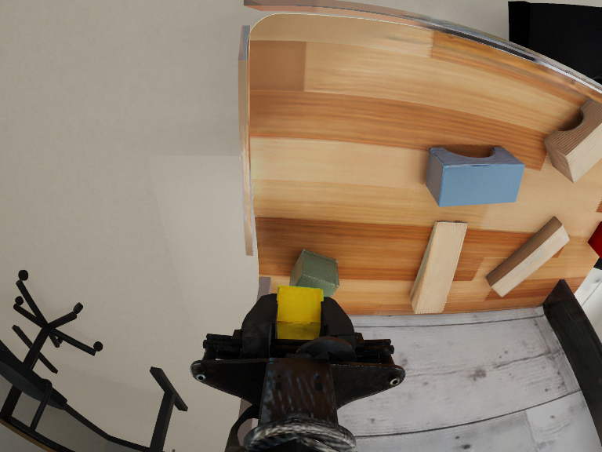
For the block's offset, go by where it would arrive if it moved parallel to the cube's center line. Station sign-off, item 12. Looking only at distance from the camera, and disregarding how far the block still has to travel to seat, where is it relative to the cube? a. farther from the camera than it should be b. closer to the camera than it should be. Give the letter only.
b
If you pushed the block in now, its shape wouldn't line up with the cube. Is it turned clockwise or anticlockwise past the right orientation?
It's turned anticlockwise past it.
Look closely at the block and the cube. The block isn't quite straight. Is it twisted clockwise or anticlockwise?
anticlockwise
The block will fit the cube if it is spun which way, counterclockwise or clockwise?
clockwise
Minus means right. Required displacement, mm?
-10.5 mm
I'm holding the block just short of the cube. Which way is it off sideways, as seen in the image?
Left.
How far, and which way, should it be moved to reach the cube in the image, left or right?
10.5 mm right
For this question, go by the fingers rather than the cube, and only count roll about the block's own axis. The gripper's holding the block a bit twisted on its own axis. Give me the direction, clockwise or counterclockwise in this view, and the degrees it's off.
Clockwise, 5°
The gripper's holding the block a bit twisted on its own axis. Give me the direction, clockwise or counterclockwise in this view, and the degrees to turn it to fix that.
Counterclockwise, 5°
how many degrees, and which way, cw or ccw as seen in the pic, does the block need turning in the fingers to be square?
5° ccw
